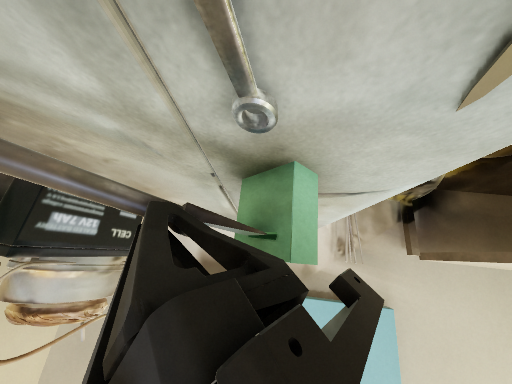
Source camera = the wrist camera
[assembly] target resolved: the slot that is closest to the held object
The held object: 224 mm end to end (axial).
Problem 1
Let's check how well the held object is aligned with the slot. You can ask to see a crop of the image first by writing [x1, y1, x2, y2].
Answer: [110, 90, 350, 330]
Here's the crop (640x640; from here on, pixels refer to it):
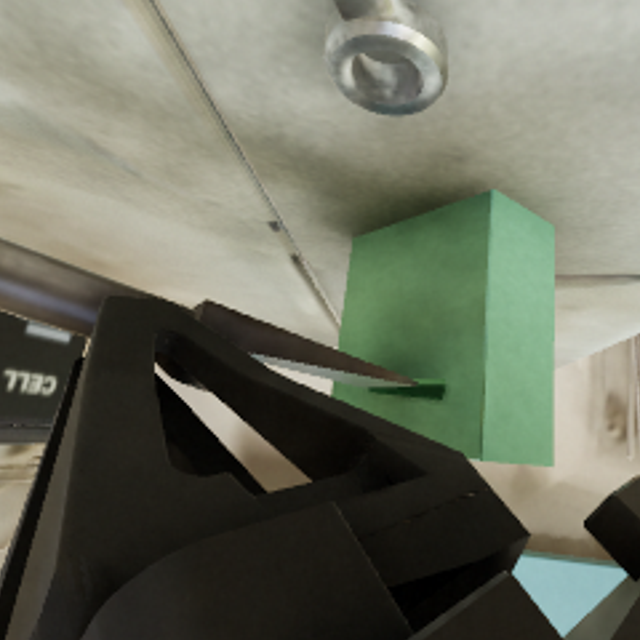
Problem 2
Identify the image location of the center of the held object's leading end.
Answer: (387, 385)
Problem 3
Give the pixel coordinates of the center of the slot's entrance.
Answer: (403, 388)
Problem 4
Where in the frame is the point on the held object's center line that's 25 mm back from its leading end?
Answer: (313, 361)
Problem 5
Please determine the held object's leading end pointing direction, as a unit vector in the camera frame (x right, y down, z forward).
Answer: [0.82, 0.37, 0.45]
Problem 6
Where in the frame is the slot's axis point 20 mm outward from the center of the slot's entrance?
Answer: (350, 378)
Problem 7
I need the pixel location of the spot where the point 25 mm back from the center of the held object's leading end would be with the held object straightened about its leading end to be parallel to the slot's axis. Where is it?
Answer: (317, 372)
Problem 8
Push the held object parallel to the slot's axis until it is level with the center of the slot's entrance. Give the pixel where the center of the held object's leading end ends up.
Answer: (395, 387)
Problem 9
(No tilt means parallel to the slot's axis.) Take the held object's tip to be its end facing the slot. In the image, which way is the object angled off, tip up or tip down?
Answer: Tip down
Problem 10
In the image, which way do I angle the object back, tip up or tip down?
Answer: Tip up
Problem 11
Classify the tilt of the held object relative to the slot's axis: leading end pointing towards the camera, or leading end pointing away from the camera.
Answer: Towards
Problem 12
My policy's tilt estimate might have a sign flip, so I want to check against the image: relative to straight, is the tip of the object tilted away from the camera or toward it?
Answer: The tip is tilted toward the camera.
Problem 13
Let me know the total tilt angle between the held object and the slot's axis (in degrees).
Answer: 11
